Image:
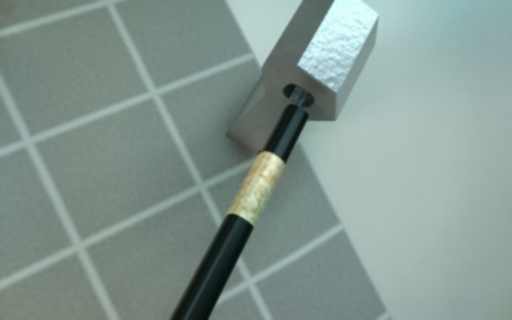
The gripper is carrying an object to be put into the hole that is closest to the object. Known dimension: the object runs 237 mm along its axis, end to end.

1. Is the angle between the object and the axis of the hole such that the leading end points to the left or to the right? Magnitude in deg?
1° left
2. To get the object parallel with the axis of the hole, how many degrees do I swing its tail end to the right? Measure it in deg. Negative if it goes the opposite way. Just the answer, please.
-1
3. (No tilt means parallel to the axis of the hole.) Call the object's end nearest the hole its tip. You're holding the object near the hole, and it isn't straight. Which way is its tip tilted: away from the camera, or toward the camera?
away
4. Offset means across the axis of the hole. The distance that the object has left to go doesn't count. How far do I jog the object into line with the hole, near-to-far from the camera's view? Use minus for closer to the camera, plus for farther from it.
+1.6 mm
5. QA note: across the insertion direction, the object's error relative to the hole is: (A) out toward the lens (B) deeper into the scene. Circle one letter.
A
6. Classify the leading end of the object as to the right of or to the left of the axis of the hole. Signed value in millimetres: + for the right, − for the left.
1.9
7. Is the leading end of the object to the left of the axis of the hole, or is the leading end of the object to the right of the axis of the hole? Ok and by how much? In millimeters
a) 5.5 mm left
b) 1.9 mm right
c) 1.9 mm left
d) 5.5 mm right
b
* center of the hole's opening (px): (298, 95)
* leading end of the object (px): (296, 112)
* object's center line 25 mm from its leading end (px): (262, 178)
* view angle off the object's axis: 51°
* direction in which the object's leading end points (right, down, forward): [0.40, -0.74, 0.53]
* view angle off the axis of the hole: 60°
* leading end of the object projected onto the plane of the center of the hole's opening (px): (305, 96)
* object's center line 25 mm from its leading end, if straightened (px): (256, 184)
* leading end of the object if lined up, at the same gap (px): (289, 111)
